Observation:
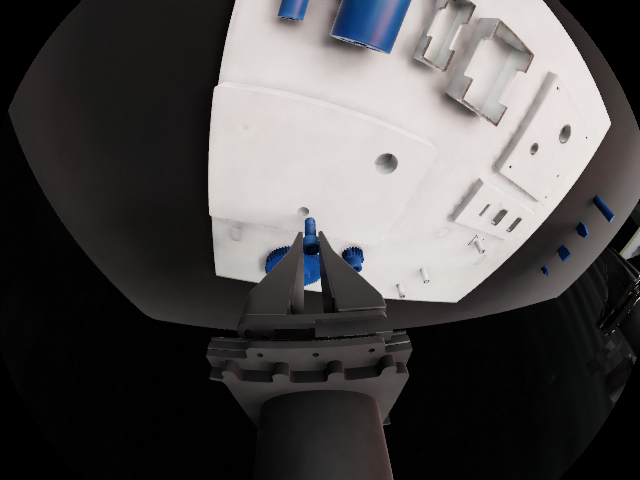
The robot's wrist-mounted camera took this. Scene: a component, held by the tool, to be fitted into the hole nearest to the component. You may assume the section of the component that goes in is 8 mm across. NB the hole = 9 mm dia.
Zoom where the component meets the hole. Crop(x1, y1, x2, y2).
crop(260, 180, 360, 280)
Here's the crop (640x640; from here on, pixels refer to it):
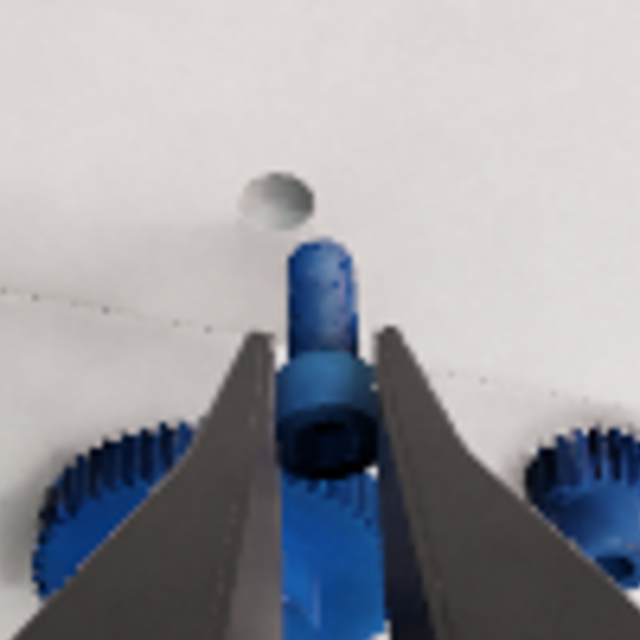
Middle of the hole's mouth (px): x=276, y=203
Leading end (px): x=320, y=264
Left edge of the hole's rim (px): x=239, y=202
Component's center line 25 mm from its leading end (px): x=326, y=423
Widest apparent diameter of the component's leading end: 69 px
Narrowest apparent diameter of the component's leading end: 51 px
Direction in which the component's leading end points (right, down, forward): [-0.05, -0.72, 0.69]
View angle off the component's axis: 41.9°
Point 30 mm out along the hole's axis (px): x=269, y=385
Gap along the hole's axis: 9 mm
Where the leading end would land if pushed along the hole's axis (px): x=321, y=213
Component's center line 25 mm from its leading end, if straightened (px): x=319, y=425

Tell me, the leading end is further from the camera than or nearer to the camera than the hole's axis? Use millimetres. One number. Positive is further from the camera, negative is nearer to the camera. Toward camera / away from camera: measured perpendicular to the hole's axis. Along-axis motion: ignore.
1

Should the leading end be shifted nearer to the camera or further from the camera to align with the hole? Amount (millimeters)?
Nearer, 1 mm

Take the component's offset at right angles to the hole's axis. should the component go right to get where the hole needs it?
no

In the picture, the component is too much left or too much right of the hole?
Too much right
